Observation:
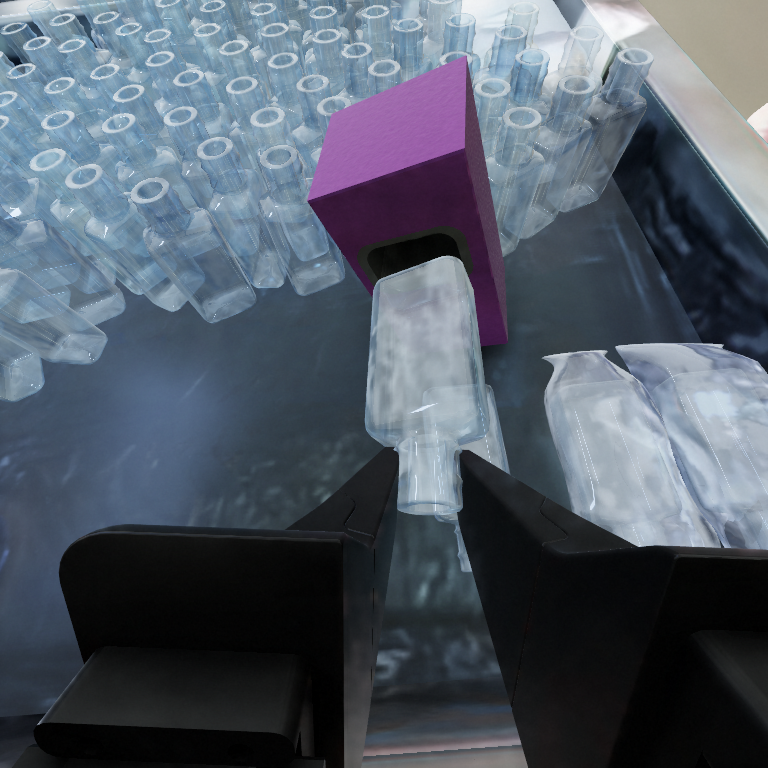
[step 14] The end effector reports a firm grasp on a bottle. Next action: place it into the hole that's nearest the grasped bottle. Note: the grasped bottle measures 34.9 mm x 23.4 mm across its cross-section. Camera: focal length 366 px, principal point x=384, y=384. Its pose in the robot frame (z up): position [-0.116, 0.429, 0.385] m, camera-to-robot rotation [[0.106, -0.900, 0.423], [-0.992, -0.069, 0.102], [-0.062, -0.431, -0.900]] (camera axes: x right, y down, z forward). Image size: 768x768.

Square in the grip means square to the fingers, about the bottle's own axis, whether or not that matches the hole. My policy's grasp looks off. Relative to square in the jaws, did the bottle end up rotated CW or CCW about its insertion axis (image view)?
CCW
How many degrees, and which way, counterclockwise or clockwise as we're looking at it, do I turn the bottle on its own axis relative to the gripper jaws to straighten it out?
27 degrees clockwise
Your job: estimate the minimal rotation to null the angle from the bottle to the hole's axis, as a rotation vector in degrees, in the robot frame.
[0, -5, -4]
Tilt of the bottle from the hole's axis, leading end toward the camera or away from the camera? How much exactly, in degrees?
5 degrees away
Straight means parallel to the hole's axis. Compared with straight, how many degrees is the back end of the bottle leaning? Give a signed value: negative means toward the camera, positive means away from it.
-5°
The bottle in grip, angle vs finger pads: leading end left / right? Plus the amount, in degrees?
0 degrees
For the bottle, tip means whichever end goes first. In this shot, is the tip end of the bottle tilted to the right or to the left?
It's tilted to the left.
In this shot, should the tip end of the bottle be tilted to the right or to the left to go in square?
It should be tilted to the right.
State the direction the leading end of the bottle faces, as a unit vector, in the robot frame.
[0.99, 0.08, -0.09]
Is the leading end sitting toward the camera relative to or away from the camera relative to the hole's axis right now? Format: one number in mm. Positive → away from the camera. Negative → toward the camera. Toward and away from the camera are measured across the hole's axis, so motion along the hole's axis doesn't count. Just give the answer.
-3.0
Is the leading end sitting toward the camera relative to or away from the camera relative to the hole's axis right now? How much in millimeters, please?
3.0 mm toward
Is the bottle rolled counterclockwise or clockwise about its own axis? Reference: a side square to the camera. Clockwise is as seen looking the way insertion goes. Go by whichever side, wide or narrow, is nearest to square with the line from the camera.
Counterclockwise
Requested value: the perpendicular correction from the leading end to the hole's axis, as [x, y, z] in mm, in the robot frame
[0.0, 3.8, -2.9]
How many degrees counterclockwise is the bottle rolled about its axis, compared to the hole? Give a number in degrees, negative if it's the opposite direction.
4
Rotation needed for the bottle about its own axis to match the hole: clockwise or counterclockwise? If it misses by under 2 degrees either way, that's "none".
Clockwise
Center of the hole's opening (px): x=414, y=264
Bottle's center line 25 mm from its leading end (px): x=424, y=339
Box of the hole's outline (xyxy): [367, 233, 463, 288]
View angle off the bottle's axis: 44 degrees
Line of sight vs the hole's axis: 46 degrees
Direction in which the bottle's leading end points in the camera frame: [0.03, -0.86, 0.51]
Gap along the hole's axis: 13.5 mm
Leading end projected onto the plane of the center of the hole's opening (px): x=424, y=259
